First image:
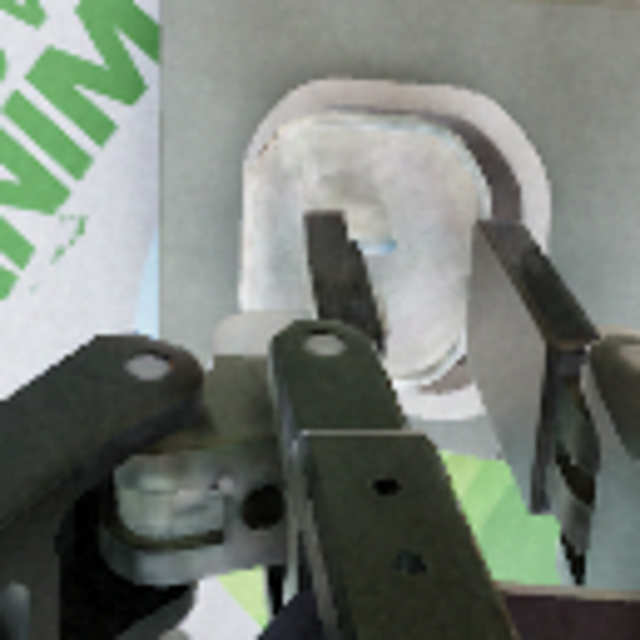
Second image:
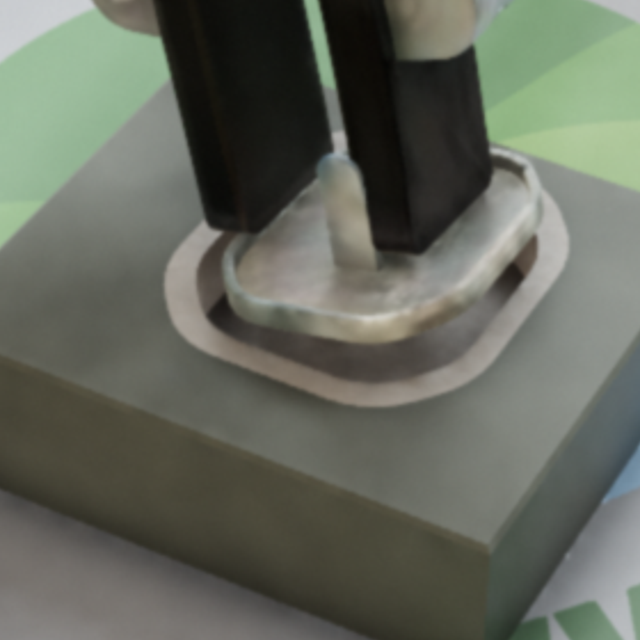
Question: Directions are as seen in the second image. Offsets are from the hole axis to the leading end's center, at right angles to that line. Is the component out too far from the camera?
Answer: No
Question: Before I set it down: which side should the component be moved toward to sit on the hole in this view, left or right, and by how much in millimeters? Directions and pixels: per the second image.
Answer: Left, 2.1 millimeters
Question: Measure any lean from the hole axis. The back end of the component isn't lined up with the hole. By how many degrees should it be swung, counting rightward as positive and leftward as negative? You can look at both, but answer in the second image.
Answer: +11.0°
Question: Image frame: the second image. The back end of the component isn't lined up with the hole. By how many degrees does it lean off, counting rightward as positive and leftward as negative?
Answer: -11.0°
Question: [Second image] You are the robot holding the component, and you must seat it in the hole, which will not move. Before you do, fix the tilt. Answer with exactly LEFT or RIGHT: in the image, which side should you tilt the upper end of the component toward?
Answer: RIGHT
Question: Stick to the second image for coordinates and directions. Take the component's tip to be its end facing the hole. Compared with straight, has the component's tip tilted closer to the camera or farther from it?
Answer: Closer to the camera.
